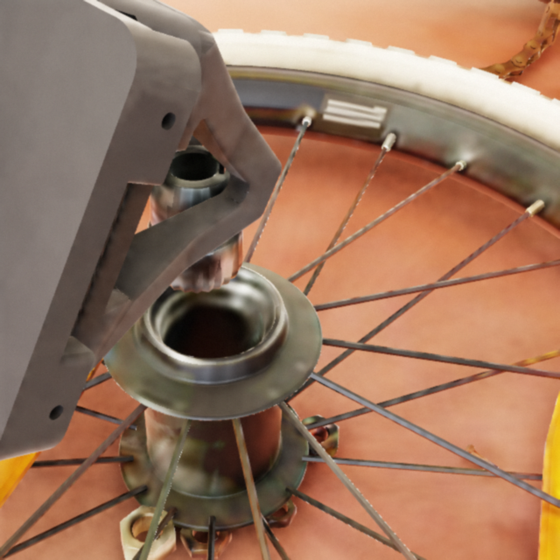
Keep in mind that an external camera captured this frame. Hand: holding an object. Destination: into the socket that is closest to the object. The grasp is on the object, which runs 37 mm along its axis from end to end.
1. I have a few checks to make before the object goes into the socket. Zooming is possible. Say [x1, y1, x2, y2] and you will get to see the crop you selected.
[50, 80, 390, 420]
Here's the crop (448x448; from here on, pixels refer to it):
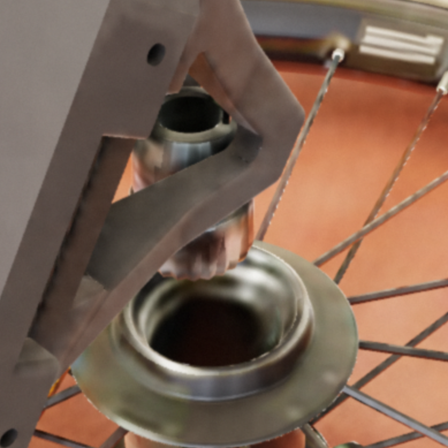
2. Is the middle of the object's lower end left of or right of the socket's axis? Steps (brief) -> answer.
Leading end at (192, 244), socket at (213, 301)
Gap along the axis ≈ 14.3 mm
Pushed straight in, it lands at (194, 297)
Its miss has a component of 19.3 px left
Scale that way ≈ 5.02 px/mm
Offset = 19.3 / 5.02 = 3.8 mm
Answer: Left
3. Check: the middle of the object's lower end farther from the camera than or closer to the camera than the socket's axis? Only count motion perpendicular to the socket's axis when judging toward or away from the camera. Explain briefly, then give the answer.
Leading end at (192, 244), socket at (213, 301)
Gap along the axis ≈ 14.3 mm
Pushed straight in, it lands at (194, 297)
Its miss has a component of 4.5 px farther from the camera
Scale that way ≈ 3.53 px/mm
Offset = 4.5 / 3.53 = 1.3 mm
Answer: Farther
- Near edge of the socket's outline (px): (215, 365)
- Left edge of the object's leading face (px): (132, 245)
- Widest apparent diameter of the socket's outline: 172 px
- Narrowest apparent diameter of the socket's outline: 121 px
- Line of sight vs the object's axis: 49°
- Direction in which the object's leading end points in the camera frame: [-0.04, 0.74, 0.67]
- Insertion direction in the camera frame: [-0.04, 0.73, 0.68]
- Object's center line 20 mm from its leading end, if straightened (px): (189, 162)
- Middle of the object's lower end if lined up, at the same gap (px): (212, 248)
